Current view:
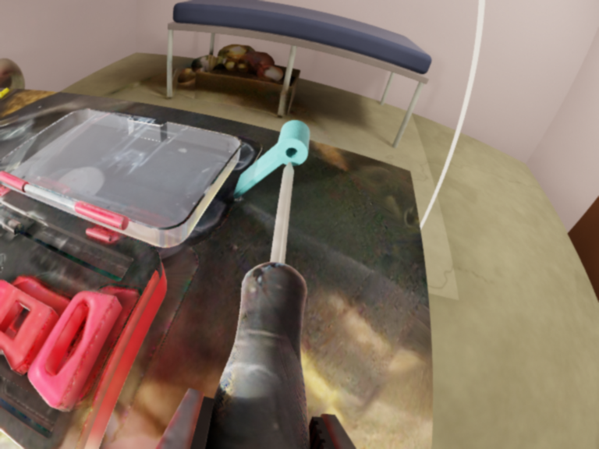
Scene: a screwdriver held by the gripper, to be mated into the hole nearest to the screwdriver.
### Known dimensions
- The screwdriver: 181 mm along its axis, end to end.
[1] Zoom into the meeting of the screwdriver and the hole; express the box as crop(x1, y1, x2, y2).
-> crop(240, 130, 340, 230)
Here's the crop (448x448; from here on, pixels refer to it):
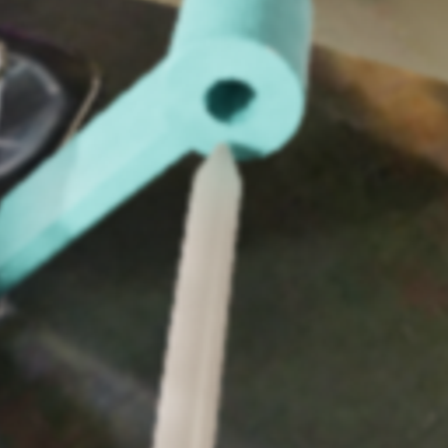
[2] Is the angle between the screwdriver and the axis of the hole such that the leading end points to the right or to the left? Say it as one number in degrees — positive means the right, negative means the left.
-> -1
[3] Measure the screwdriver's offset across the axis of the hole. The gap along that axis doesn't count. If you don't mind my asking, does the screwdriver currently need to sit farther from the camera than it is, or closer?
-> closer
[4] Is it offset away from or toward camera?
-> Away
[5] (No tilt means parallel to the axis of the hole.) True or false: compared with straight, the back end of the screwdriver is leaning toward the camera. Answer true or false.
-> true
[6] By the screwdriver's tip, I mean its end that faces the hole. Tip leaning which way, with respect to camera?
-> Away from the camera.
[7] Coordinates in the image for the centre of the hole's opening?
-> (231, 101)
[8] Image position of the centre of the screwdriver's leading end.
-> (222, 147)
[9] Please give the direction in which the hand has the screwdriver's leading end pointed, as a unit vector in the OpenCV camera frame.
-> [0.06, -0.69, 0.73]
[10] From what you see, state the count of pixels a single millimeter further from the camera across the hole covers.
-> 7.0
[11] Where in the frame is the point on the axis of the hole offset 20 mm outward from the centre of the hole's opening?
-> (214, 197)
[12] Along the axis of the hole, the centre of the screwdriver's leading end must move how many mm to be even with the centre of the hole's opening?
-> 0.7 mm
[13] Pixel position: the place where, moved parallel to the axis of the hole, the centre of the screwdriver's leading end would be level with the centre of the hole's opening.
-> (223, 144)
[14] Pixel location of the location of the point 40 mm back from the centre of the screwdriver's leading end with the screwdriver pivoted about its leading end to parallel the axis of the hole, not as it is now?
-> (184, 367)
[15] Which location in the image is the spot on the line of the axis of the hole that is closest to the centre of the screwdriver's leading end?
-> (231, 104)
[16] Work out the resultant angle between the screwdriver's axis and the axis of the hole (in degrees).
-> 2°
